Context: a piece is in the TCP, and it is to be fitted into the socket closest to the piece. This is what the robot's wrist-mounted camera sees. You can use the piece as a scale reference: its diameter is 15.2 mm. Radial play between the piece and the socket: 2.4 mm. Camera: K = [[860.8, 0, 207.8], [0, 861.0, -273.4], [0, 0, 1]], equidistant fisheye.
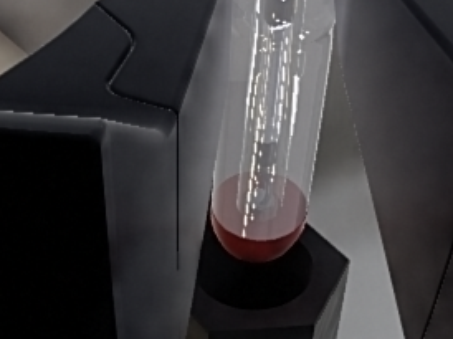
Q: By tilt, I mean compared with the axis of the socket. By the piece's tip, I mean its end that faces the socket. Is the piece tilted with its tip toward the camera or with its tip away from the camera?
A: It's tilted 5° with its tip away from the camera.

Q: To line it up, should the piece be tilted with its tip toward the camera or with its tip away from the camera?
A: Tilt it 5° with its tip toward the camera.

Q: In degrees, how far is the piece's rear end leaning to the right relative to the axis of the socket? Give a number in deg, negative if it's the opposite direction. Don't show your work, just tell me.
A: 2

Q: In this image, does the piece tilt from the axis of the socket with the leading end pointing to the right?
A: No

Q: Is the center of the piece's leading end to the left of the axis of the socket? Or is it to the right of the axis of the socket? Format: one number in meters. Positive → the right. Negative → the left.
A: 0.0001

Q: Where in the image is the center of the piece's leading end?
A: (255, 237)

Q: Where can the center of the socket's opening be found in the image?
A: (253, 265)

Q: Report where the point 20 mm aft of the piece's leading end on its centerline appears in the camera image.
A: (264, 156)

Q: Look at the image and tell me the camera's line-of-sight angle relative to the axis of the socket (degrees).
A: 42 degrees

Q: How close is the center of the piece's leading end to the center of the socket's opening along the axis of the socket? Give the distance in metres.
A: 0.0069 m

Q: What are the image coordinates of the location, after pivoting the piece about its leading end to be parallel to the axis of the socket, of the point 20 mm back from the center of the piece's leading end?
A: (261, 148)

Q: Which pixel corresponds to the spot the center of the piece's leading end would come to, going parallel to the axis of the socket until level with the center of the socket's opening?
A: (253, 263)
